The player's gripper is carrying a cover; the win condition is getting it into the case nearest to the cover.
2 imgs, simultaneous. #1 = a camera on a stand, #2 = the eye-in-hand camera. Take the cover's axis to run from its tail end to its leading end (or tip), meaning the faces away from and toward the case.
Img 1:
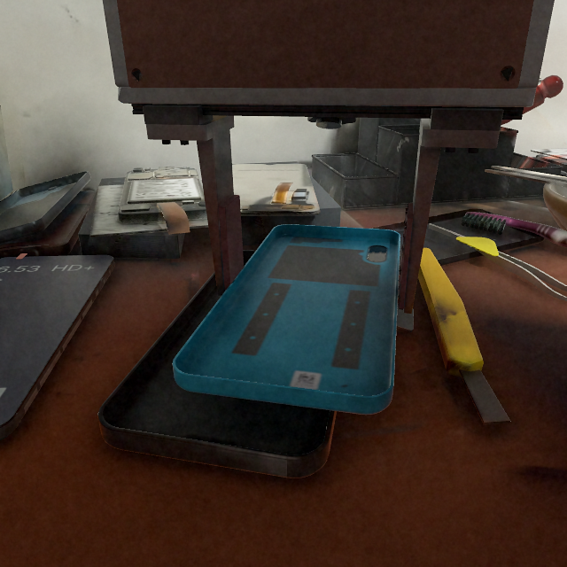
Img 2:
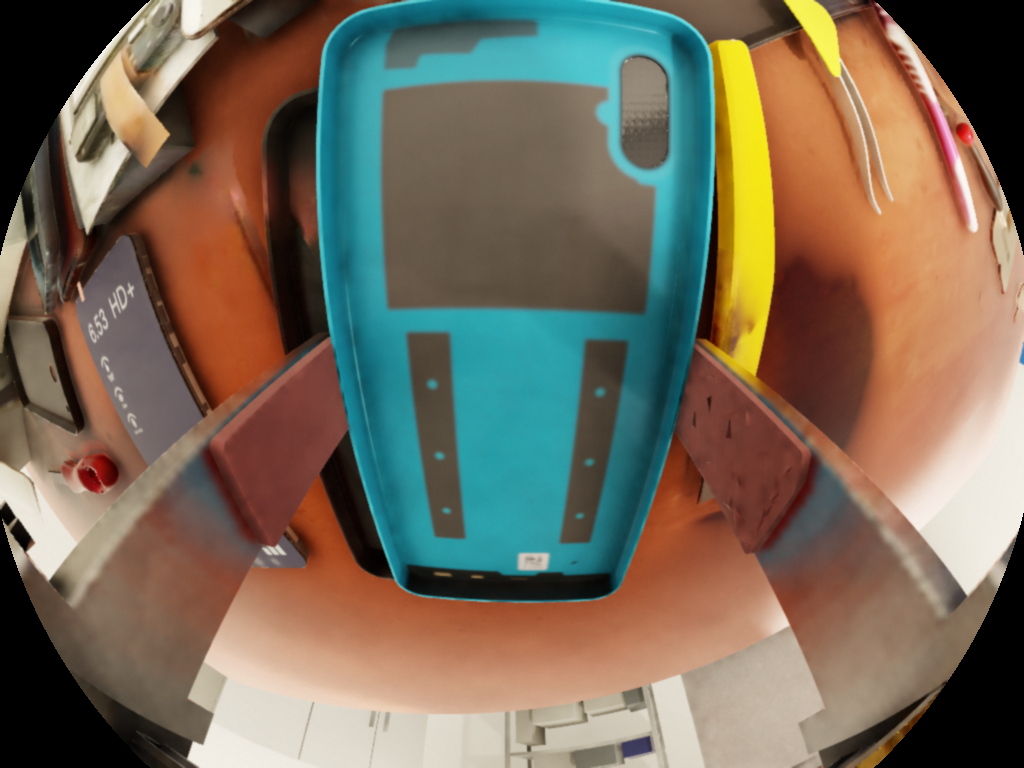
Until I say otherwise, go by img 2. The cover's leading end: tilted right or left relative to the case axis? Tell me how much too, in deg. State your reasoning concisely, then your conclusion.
Leading end at [511, 374]
10 mm back along its center line: [510, 395]
If it were straight, that would be at [511, 394]
The difference has a component of 0.8 px left
At about 4.91 px/mm, that's 0.8 / 4.91 = 0.2 mm
Its tail end leans asin(0.2 / 10) = 1° that way, so its leading end points right
Answer: right, 1°
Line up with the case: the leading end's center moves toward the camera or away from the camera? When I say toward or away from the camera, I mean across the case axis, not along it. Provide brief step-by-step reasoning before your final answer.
Img 2: leading end at [511, 374], case at [426, 402]
Img 1: leading end at [314, 297], case at [263, 318]
Let g be the gap along the axis, d the offset away from img 2's camera, and s the offset to the right in img 2
s ≈ 18.7 mm
In img 2 it looks -13.3 mm out along the axis: 0.52 g + 0.84 d - 0.16 s = -13.3
In img 1 it looks 9.4 mm out along the axis: 0.87 g - 0.42 d - 0.24 s = 9.4
Solving: g = 7.7 mm, d = -17.1 mm
Answer: away
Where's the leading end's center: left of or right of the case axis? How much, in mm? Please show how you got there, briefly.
Leading end at [511, 374], case at [426, 402]
Gap along the axis ≈ 7.7 mm
Pushed straight in, it lands at [511, 362]
Its miss has a component of 73.4 px right
Scale that way ≈ 3.93 px/mm
Offset = 73.4 / 3.93 = 18.7 mm
Answer: right, 18.7 mm
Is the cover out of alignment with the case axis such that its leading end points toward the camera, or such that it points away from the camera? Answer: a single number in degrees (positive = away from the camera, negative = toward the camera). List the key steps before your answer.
If it were straight, the cover would be seen about 24° from end-on
It's seen about 24° from end-on
Its tail end leans 24 - 24 = 0°
Answer: 0
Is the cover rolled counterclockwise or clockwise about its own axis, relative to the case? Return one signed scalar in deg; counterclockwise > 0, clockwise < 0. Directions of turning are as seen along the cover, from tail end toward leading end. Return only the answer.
-1
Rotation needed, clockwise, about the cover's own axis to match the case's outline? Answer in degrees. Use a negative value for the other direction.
-1
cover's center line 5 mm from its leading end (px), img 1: [314, 288]
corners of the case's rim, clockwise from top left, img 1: [235, 249], [360, 259], [321, 459], [90, 422]
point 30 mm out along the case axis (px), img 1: [262, 259]
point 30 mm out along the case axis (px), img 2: [397, 475]
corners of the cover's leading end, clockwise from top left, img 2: [344, 34], [690, 40], [610, 579], [405, 575]
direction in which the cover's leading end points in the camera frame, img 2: [0.01, -0.43, 0.90]
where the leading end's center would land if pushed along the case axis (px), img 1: [314, 311]
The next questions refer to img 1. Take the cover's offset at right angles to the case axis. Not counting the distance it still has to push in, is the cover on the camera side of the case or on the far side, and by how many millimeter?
On the far side, 6.9 mm.
